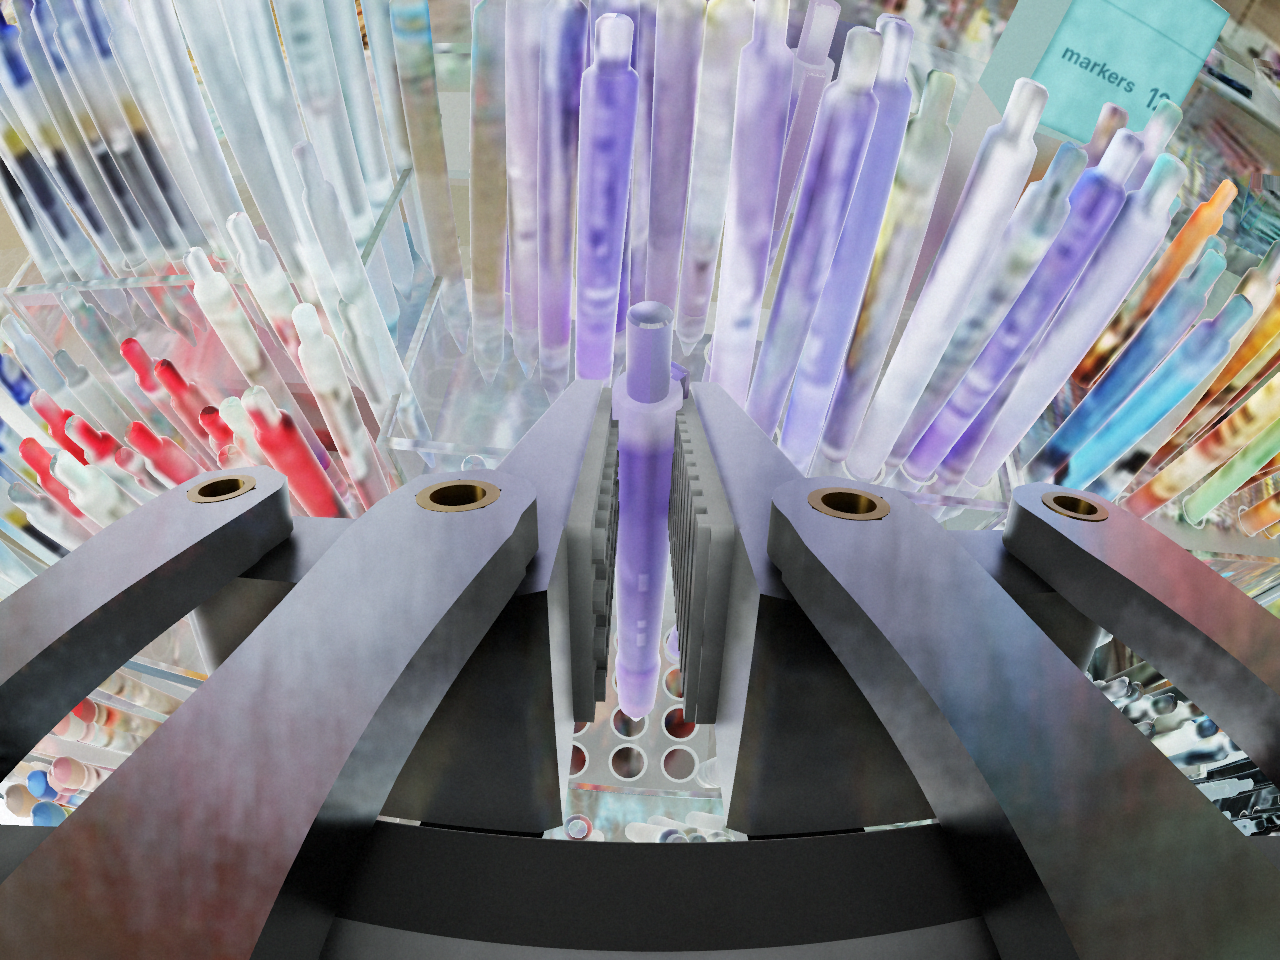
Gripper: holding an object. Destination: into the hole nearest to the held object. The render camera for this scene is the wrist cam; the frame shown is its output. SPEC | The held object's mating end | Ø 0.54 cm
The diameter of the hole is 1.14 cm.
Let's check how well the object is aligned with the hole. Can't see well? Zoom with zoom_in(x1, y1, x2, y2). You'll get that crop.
zoom_in(560, 680, 660, 780)
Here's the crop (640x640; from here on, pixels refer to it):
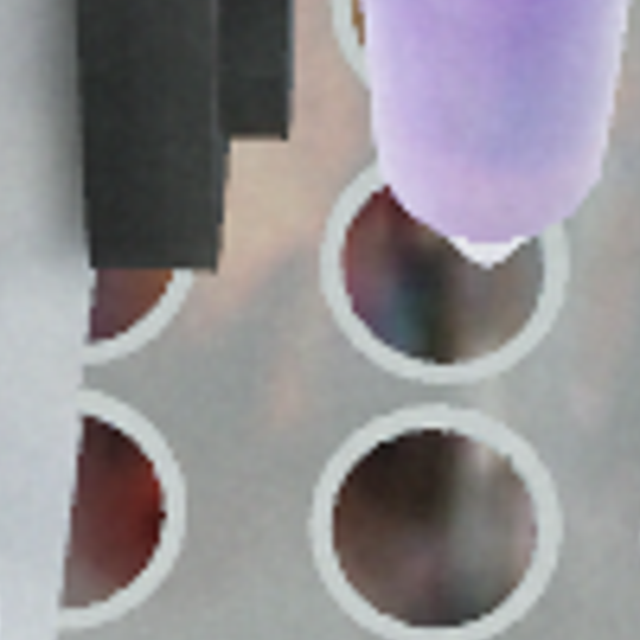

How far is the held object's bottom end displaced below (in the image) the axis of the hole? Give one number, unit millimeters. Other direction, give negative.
3.2

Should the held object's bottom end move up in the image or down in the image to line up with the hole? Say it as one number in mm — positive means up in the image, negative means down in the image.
3.2

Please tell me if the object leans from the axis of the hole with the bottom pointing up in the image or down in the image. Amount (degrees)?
down, 13°

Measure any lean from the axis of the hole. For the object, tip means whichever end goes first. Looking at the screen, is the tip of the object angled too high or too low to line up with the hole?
Too low

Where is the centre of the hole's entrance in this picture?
[444, 262]

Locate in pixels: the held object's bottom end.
[486, 252]

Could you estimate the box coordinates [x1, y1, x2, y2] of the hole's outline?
[340, 161, 548, 363]

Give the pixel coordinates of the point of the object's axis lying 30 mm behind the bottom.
[494, 17]

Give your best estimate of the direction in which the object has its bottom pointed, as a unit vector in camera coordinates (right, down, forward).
[-0.02, 0.65, 0.76]

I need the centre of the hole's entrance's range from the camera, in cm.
23.7 cm

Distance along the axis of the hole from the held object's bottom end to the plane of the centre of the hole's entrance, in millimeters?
Hard to tell from nearly end-on: probably 24 to 49 mm. A look from the side would help.

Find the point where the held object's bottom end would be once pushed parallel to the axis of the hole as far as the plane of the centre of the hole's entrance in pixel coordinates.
[444, 319]
